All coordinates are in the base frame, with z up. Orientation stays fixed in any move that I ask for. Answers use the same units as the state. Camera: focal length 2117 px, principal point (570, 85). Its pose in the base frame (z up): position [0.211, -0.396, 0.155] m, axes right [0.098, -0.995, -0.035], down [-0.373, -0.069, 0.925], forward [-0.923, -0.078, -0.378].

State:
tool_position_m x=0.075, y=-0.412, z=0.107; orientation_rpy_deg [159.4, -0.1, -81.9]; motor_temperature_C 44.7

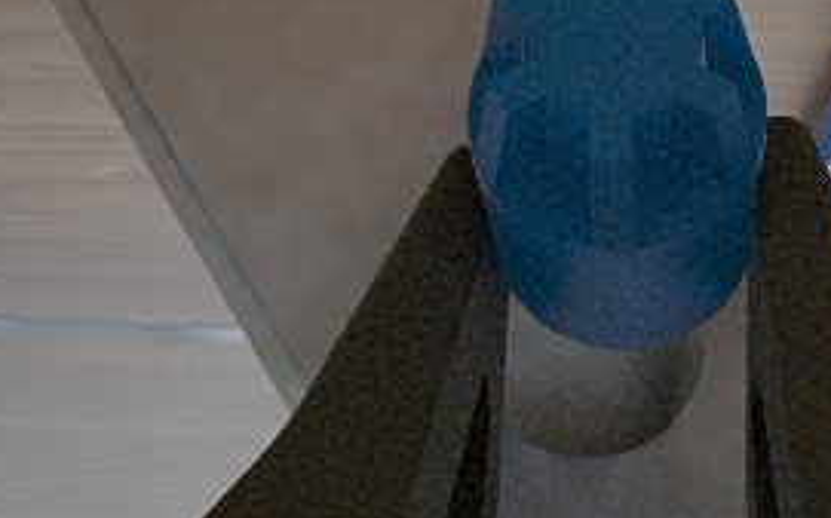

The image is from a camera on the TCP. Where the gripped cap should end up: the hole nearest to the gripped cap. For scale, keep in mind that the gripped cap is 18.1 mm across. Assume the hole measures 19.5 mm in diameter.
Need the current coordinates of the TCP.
x=0.075, y=-0.412, z=0.107
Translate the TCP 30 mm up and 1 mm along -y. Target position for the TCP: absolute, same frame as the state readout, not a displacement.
x=0.075, y=-0.413, z=0.137
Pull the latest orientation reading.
[159.4, -0.1, -81.9]
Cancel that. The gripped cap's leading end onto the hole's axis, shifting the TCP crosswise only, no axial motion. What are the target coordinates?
x=0.075, y=-0.412, z=0.107
